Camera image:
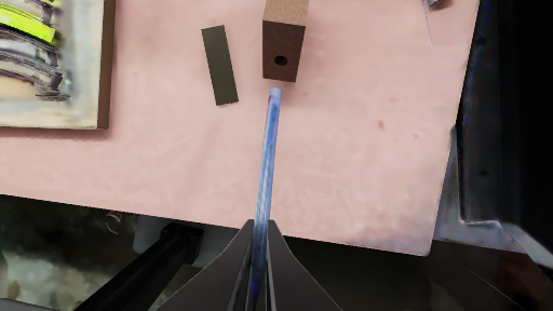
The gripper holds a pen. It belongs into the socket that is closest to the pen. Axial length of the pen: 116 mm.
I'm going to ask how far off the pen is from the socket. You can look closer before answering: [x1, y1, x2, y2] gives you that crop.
[210, 20, 340, 150]
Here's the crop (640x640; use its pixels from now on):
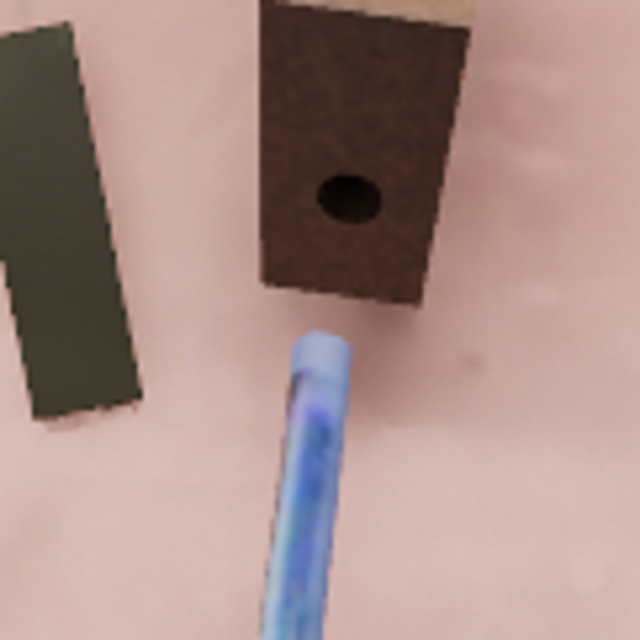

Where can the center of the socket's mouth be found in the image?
(350, 199)

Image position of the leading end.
(322, 351)

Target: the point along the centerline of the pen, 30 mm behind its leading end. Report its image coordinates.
(300, 570)

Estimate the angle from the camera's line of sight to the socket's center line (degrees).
44°

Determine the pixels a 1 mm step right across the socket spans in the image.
7.6

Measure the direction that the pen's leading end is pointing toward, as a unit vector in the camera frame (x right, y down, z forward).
[0.08, -0.94, 0.34]

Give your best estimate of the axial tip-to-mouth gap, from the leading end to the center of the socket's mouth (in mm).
22.4 mm

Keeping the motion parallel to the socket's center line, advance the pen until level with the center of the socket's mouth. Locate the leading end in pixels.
(344, 216)

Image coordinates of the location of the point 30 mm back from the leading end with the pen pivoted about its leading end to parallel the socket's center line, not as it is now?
(287, 561)

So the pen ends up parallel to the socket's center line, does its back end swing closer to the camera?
yes

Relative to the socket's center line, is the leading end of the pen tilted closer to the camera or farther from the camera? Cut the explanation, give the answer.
closer

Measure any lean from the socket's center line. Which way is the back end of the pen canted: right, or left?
It's canted right.

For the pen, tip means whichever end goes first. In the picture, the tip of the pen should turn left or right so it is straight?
right

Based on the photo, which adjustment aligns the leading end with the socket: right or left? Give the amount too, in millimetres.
right, 0.4 mm

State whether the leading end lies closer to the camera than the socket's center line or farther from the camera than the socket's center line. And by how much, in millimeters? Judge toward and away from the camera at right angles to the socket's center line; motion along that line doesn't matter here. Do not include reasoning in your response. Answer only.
farther, 3.1 mm
